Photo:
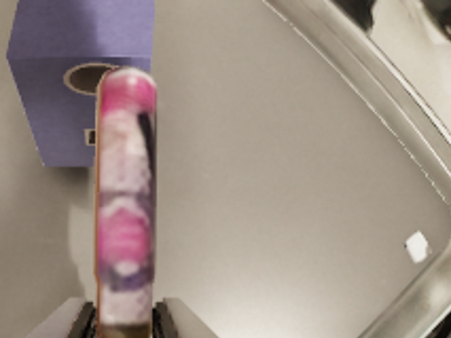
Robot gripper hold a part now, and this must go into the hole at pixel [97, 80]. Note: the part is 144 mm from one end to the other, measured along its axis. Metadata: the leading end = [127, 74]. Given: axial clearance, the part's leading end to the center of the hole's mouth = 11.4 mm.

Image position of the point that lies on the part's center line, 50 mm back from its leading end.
[124, 245]
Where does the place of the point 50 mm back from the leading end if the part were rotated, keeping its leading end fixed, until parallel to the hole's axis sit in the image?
[118, 237]
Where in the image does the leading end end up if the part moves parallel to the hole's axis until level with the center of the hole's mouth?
[129, 45]
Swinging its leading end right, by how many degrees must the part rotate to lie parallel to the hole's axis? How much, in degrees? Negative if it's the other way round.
2
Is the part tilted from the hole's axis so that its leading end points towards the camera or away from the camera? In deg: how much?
Towards, 10°
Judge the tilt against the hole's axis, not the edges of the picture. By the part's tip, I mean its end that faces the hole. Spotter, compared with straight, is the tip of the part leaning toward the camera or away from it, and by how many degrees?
Toward the camera, 10°
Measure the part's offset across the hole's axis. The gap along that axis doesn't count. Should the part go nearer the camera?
No
